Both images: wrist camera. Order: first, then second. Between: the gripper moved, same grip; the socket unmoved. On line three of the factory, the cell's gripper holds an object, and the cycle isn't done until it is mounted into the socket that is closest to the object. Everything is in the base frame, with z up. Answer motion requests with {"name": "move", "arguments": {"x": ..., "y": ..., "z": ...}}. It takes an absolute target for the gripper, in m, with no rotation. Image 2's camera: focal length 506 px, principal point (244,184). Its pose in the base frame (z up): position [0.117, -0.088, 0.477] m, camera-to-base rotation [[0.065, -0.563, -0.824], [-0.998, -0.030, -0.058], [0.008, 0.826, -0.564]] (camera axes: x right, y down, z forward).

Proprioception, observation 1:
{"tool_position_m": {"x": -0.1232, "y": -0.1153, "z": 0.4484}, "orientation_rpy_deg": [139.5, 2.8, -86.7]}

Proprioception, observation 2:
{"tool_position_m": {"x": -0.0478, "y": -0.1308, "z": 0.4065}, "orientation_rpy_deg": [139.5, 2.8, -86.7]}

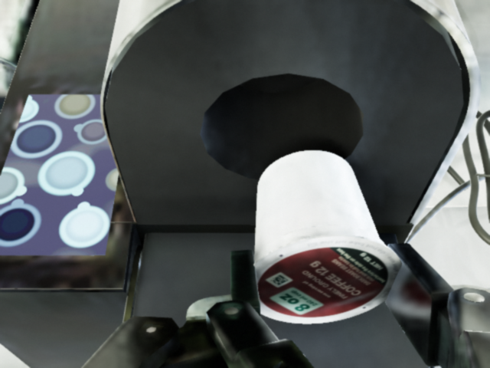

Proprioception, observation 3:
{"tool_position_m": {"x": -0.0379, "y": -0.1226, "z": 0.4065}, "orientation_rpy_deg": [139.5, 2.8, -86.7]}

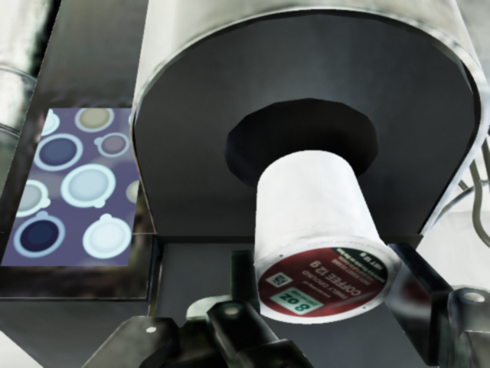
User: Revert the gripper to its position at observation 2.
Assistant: {"name": "move", "arguments": {"x": -0.0478, "y": -0.1308, "z": 0.4065}}
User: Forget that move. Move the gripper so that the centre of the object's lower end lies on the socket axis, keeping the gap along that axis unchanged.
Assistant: {"name": "move", "arguments": {"x": -0.0255, "y": -0.1193, "z": 0.4065}}
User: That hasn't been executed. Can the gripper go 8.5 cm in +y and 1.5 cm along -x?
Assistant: {"name": "move", "arguments": {"x": -0.0529, "y": -0.0376, "z": 0.4065}}
